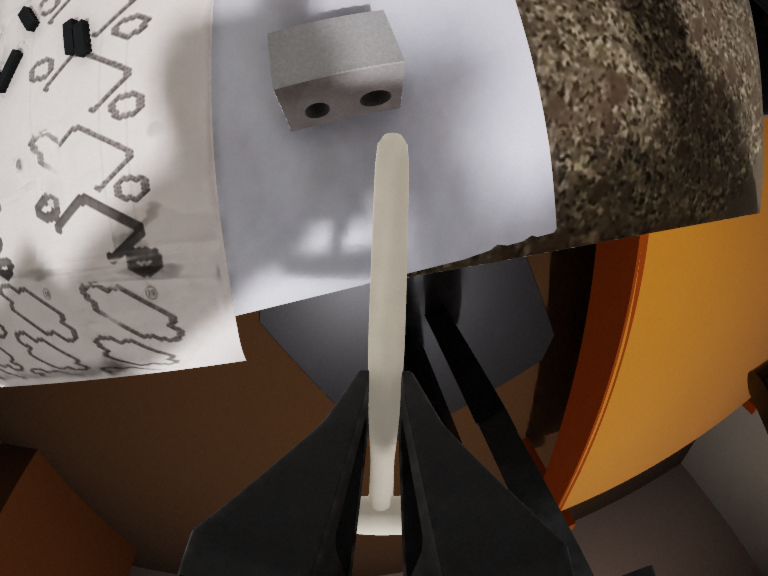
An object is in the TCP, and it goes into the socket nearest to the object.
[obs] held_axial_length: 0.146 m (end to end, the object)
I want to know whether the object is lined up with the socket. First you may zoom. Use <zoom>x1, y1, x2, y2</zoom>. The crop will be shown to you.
<zoom>290, 50, 540, 300</zoom>
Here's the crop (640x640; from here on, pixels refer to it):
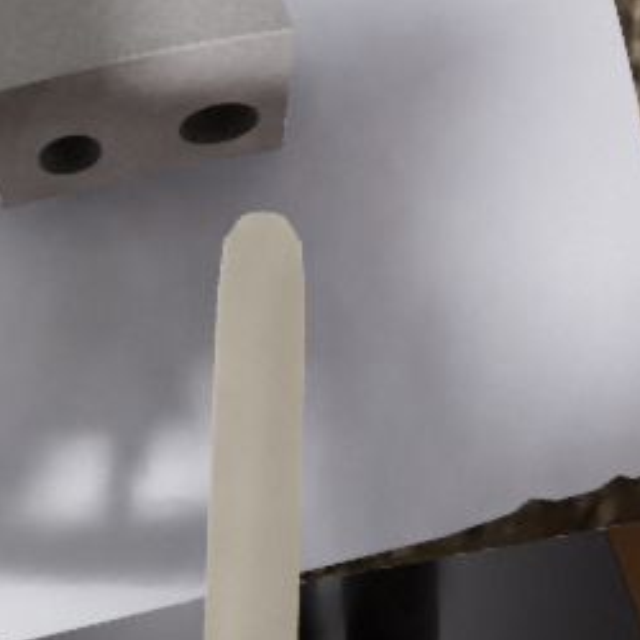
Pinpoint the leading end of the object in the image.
(263, 220)
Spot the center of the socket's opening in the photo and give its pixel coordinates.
(219, 124)
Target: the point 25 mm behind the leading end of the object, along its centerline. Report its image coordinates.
(259, 373)
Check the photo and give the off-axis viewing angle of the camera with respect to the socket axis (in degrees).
53°
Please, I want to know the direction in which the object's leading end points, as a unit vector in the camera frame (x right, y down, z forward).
[0.03, -0.99, 0.13]
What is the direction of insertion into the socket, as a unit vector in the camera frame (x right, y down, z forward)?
[-0.23, -0.97, 0.12]
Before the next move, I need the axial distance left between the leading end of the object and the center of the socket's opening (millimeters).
19.1 mm
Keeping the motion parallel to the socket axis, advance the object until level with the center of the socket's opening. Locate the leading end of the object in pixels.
(233, 123)
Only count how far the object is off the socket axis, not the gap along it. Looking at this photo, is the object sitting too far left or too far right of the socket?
It's sitting too far right.
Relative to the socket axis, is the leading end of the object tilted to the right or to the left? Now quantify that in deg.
Right, 15°
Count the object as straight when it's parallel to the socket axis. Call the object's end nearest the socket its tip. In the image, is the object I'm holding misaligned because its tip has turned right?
Yes
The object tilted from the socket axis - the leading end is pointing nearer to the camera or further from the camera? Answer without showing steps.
Further
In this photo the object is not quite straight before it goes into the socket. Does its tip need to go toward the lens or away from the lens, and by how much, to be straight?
Toward the lens, 3°
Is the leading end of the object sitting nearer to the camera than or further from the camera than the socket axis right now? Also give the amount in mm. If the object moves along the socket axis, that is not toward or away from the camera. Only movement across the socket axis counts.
Further, 1.0 mm
